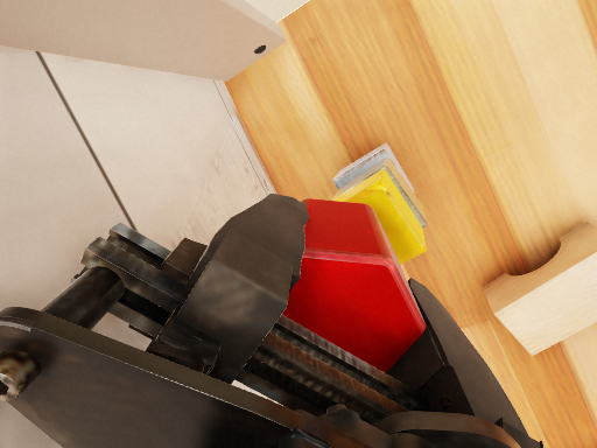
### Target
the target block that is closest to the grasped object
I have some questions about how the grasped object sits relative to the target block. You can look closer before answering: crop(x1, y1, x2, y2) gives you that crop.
crop(230, 130, 510, 410)
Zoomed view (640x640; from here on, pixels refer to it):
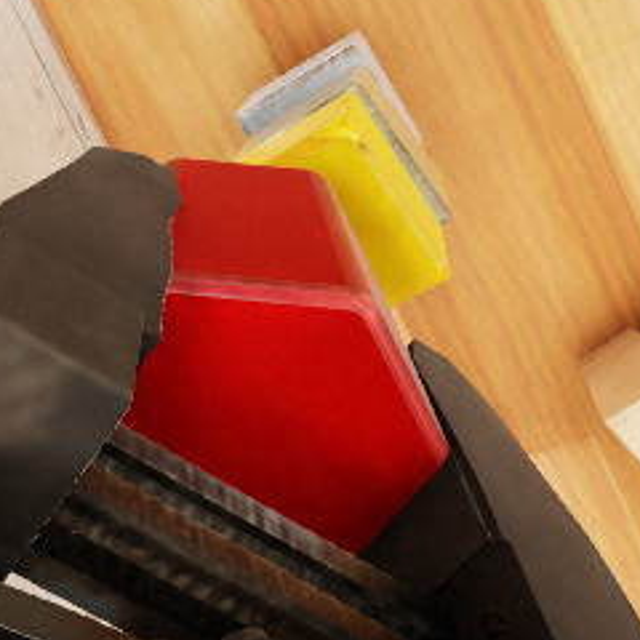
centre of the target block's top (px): (312, 248)
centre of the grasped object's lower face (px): (232, 286)
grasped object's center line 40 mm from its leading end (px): (239, 448)
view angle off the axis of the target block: 19 degrees
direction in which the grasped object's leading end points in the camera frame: [0.06, -0.34, 0.94]
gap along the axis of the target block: 9 mm
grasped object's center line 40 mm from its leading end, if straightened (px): (168, 424)
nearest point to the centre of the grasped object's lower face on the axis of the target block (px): (308, 267)
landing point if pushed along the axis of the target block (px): (241, 266)
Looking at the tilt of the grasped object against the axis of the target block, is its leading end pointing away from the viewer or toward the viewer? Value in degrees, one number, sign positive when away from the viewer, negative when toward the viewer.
0
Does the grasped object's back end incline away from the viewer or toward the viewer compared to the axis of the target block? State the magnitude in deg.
0 degrees
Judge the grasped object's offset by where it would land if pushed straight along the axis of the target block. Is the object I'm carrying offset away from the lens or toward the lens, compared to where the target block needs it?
It's offset away from the lens.
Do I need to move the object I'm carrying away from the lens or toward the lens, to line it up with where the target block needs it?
I need to move it toward the lens.
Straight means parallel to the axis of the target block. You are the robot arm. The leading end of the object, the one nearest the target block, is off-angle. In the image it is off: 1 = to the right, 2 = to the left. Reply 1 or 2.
2
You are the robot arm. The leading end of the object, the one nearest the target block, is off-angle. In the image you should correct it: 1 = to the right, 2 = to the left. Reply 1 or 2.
1
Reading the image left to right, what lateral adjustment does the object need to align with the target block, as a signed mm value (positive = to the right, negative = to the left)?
+9 mm
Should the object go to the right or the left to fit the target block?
It should go to the right.
